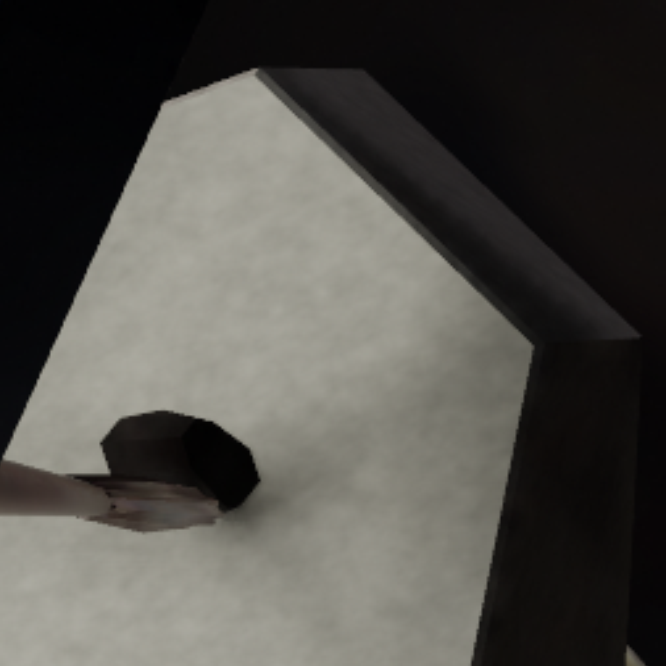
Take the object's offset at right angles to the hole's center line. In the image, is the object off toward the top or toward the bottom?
Bottom
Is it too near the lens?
Yes
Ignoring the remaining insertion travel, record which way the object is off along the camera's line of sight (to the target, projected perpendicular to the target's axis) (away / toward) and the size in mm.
Toward, 1 mm
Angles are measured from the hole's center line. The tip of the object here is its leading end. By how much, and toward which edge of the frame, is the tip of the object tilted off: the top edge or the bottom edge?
3° toward the bottom edge
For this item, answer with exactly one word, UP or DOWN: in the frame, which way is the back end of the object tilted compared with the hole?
UP
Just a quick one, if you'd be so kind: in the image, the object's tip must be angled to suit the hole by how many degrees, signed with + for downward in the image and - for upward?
-3°
